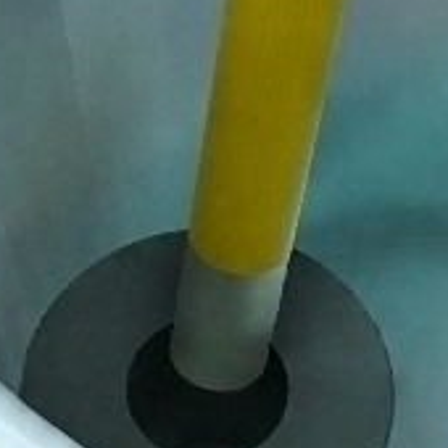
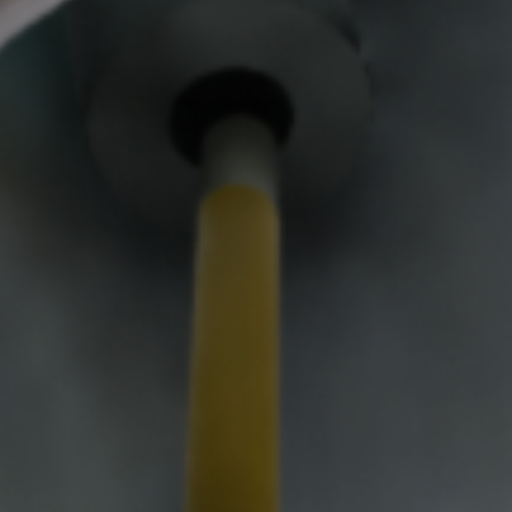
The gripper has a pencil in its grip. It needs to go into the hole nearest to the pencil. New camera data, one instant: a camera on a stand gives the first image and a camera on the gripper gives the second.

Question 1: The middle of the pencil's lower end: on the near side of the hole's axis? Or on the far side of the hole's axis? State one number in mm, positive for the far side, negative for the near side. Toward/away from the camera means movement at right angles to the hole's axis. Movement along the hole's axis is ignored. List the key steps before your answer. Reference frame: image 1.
Image 1: leading end at [215, 368], hole at [207, 388]
Image 2: leading end at [240, 140], hole at [231, 121]
Let g be the gap along the axis, d the offset away from image 1's camera, and s the offset to the right in image 1
s ≈ 0.6 mm
In image 1 it looks 1.4 mm out along the axis: 0.44 g + 0.9 d = 1.4
In image 2 it looks 1.9 mm out along the axis: 0.61 g - 0.36 d - 0.71 s = 1.9
Solving: g = 3.7 mm, d = -0.2 mm
Final answer: -0.2
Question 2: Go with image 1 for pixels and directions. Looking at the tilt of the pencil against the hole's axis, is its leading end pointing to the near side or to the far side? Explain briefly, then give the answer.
If it were straight, the pencil would be seen about 27° from end-on
It's seen about 38° from end-on
Its tail end leans 38 - 27 = 11° to the far side, so its leading end points to the near side
Final answer: Near side
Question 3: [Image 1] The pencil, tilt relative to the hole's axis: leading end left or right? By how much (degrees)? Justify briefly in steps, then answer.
Leading end at [215, 368]
20 mm back along its center line: [250, 185]
If it were straight, that would be at [216, 231]
The difference has a component of 34.3 px right
At about 15.18 px/mm, that's 34.3 / 15.18 = 2.3 mm
Its tail end leans asin(2.3 / 20) = 7° that way, so its leading end points left
Final answer: Left, 7°
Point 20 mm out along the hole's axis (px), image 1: [207, 256]
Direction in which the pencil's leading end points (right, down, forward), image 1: [-0.15, 0.61, 0.78]
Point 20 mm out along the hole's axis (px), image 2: [261, 256]
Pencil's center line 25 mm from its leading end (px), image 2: [236, 278]
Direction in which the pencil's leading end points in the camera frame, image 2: [-0.03, -0.67, 0.74]
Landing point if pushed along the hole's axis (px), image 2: [234, 116]
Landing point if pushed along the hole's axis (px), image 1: [215, 390]
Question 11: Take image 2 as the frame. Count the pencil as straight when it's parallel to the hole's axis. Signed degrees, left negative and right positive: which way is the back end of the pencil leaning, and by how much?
-7°
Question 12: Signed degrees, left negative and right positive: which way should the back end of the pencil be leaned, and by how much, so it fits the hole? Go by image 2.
+7°
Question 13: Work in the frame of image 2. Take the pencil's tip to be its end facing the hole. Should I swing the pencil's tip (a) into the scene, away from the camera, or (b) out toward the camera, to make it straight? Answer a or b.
b
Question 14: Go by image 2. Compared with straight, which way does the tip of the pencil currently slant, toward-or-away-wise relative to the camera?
Away from the camera
